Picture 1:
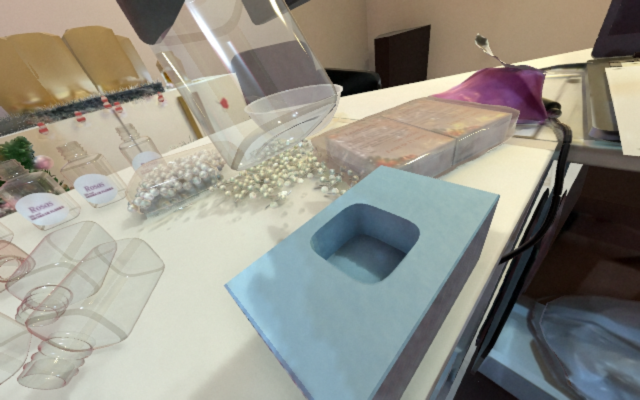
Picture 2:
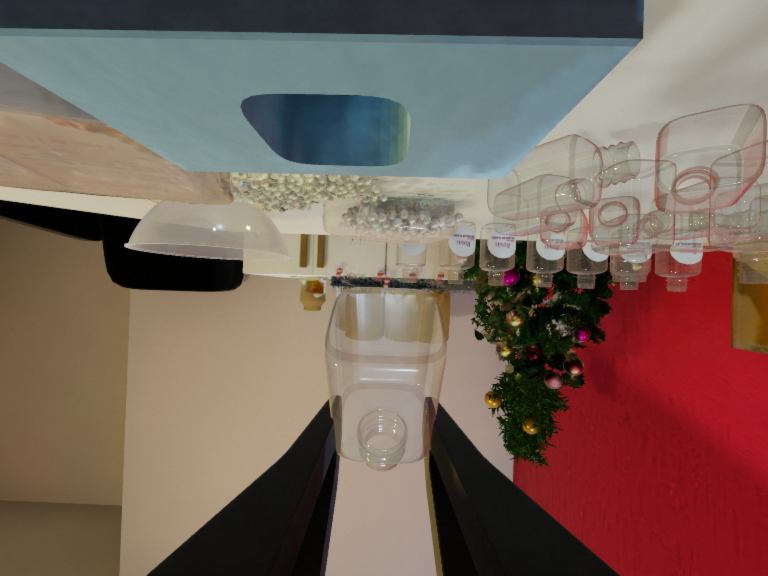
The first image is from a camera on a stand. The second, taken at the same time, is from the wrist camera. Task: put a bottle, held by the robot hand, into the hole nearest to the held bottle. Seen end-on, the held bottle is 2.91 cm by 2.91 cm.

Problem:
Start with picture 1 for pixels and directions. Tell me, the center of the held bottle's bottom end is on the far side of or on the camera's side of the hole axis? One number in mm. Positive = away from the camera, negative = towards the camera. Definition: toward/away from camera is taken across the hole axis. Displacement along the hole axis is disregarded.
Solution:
2.0
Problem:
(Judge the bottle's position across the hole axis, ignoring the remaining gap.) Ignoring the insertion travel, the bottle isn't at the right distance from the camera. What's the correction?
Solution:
Bring it closer to the camera.
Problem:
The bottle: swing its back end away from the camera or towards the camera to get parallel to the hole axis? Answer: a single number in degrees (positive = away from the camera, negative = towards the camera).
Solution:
-28
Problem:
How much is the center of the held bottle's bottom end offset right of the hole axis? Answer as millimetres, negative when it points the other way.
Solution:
-17.4
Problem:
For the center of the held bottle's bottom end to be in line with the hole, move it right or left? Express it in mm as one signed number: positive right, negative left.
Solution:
17.4
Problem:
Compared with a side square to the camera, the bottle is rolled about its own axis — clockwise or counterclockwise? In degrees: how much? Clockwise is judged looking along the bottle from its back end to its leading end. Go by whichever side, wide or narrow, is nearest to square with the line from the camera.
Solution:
counterclockwise, 30°
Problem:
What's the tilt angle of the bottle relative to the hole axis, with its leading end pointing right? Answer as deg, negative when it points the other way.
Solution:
21
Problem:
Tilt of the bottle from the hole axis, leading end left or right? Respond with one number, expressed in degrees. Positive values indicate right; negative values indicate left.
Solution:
21
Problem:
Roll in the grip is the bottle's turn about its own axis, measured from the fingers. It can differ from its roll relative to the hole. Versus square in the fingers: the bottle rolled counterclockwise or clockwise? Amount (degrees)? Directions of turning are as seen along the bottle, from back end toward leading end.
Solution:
counterclockwise, 1°
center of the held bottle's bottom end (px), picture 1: (286, 141)
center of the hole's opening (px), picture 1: (363, 235)
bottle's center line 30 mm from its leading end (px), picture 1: (221, 38)
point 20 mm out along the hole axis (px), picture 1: (358, 188)
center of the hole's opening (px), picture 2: (334, 137)
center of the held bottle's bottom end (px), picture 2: (386, 315)
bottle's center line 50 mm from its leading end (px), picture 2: (382, 435)
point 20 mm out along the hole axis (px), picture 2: (331, 233)
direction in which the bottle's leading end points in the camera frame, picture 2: [0.03, -0.83, -0.56]
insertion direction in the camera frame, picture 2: [0.03, -1.00, 0.01]
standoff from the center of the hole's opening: 37.6 mm
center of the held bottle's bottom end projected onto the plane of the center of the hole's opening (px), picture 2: (391, 162)
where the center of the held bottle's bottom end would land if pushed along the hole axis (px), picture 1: (313, 240)
